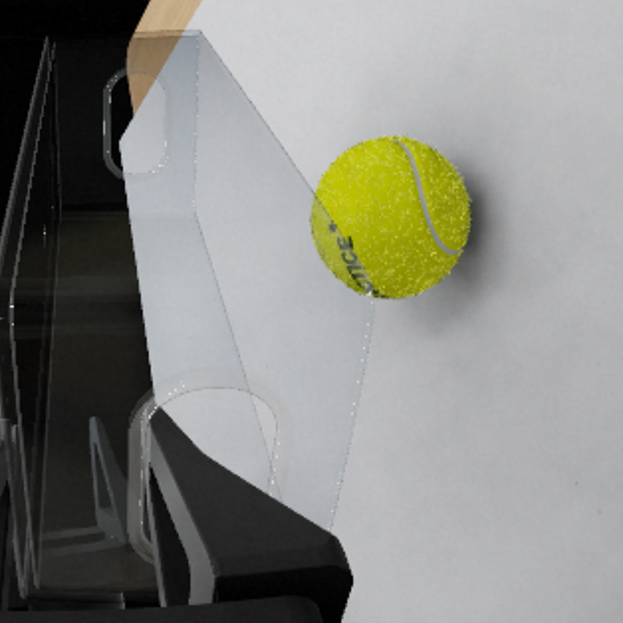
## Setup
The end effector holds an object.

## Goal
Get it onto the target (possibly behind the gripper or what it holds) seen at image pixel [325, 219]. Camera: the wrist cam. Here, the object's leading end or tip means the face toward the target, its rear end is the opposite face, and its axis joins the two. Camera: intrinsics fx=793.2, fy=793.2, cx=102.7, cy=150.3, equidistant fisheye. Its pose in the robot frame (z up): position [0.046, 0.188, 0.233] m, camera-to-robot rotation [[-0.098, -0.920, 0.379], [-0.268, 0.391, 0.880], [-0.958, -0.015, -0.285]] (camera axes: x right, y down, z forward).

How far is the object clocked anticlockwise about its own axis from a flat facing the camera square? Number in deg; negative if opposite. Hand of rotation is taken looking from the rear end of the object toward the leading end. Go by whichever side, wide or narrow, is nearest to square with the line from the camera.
-26

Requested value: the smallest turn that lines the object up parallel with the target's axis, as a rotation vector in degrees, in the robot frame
[15, -4, 0]

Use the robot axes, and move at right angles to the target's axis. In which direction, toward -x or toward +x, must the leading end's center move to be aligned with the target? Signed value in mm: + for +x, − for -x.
7

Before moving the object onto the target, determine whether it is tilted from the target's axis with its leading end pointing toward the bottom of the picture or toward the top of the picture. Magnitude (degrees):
0 deg

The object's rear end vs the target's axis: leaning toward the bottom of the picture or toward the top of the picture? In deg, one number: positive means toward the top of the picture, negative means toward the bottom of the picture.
0

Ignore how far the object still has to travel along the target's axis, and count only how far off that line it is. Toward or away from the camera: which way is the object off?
Toward the camera

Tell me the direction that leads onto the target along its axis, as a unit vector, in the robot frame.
[0.00, 0.00, -1.00]

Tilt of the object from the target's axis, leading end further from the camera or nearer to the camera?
Nearer

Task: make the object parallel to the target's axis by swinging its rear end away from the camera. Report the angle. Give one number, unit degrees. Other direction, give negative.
-16
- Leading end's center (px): (243, 231)
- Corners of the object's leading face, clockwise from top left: (198, 26), (380, 288), (311, 612), (193, 210)
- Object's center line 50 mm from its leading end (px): (102, 235)
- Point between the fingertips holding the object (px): (78, 432)
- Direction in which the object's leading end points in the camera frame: [1.00, -0.02, 0.02]
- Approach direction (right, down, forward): [0.96, 0.02, 0.28]
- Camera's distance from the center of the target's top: 31.2 cm
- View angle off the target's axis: 57 deg
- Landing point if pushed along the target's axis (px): (340, 228)
